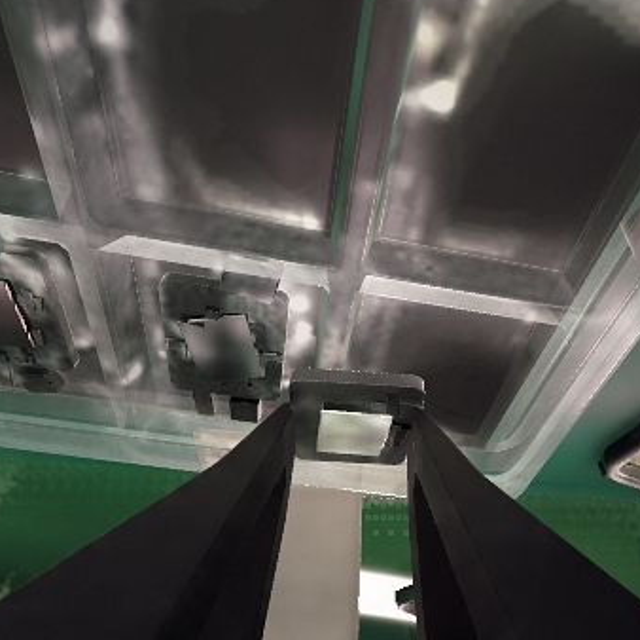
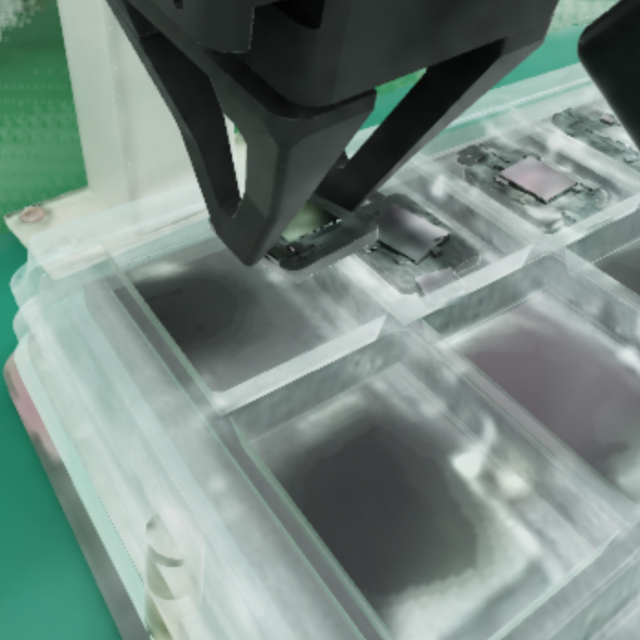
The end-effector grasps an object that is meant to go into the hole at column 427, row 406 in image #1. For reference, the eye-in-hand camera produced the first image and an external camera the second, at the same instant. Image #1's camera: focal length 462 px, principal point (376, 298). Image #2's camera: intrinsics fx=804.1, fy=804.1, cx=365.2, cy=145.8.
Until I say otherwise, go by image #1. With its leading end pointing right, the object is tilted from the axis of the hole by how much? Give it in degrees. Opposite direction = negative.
0

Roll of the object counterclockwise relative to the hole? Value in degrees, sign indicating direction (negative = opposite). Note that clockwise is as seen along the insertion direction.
6

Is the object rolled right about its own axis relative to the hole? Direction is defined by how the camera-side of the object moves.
No

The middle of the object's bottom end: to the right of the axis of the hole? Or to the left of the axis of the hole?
Left

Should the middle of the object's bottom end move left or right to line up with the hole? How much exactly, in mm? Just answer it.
18 mm right

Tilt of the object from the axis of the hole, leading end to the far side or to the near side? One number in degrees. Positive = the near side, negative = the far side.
7

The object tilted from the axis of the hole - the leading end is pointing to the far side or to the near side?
Near side

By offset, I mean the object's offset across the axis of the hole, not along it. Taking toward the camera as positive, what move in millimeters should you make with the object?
-2 mm

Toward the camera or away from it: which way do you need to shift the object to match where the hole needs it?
Away

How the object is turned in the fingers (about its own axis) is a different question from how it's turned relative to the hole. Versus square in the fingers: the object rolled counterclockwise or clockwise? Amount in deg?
1° clockwise
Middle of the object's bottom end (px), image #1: (353, 416)
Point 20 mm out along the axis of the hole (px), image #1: (434, 481)
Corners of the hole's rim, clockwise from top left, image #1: (360, 294), (570, 329), (473, 483), (322, 464)
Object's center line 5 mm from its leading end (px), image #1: (352, 435)
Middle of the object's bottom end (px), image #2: (292, 233)
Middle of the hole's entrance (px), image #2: (235, 274)
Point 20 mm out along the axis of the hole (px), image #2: (232, 208)
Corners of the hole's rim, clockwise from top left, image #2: (99, 240), (252, 189), (386, 313), (212, 395)
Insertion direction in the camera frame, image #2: [-0.04, 0.87, 0.50]
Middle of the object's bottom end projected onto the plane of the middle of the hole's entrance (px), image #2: (292, 245)
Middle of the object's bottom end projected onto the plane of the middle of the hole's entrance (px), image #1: (354, 402)

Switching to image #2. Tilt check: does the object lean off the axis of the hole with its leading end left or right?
Right

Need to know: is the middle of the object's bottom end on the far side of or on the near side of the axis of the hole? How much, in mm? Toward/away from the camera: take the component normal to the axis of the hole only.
11 mm to the far side

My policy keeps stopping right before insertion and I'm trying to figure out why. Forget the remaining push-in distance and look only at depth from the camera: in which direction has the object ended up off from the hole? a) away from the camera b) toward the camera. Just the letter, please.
a
